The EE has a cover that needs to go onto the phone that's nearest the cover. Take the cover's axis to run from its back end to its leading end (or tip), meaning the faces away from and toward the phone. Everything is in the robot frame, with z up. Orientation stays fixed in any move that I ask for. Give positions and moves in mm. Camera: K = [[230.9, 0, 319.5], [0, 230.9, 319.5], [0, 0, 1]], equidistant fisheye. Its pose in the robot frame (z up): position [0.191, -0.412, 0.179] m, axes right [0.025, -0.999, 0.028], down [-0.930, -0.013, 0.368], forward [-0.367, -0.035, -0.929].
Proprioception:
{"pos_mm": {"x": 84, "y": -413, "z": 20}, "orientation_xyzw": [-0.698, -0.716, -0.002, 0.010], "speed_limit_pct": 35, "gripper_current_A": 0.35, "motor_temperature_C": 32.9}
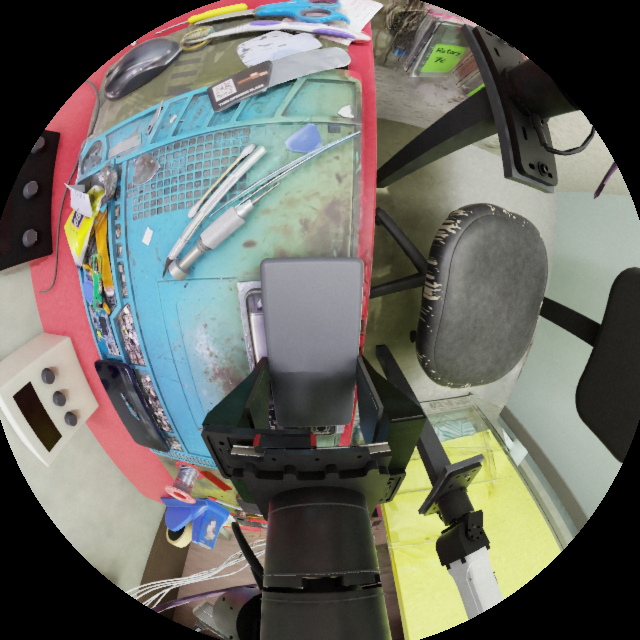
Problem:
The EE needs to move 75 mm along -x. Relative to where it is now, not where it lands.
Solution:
{"x": -75, "y": 0, "z": 0}
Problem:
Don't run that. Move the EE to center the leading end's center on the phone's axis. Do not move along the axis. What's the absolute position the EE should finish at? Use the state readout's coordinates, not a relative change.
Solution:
{"x": 74, "y": -398, "z": 20}
